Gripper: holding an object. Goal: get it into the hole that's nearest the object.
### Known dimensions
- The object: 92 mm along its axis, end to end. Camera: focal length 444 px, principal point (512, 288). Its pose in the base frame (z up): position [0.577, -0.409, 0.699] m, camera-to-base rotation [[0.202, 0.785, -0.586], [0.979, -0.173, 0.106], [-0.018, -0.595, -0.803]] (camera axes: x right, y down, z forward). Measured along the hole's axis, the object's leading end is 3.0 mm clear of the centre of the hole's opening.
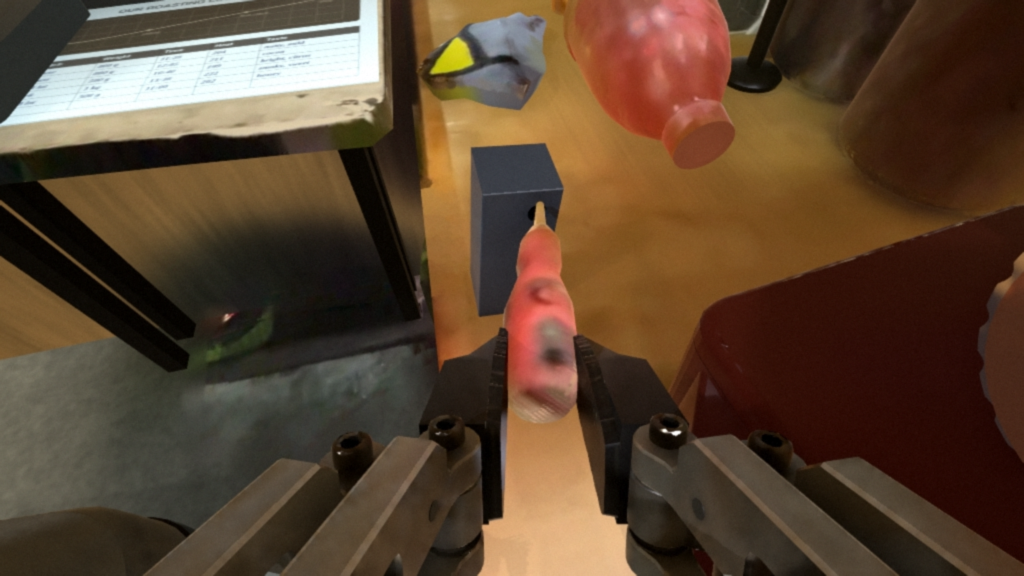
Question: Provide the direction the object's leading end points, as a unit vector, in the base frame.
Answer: [-0.96, 0.23, -0.15]
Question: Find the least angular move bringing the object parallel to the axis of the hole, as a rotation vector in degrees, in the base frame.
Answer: [0, 9, 13]
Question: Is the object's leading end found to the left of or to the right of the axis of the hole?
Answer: right
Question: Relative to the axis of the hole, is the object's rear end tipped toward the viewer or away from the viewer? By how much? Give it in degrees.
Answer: 12° toward
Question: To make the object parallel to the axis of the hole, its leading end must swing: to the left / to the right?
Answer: left
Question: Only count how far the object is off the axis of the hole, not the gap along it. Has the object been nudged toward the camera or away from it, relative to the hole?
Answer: Toward it
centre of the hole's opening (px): (537, 213)
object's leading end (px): (540, 205)
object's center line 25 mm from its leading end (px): (541, 244)
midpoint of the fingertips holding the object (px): (538, 342)
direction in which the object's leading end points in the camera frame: [0.03, -0.71, 0.71]
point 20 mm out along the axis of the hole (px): (549, 248)
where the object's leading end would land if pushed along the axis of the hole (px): (538, 200)
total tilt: 16°
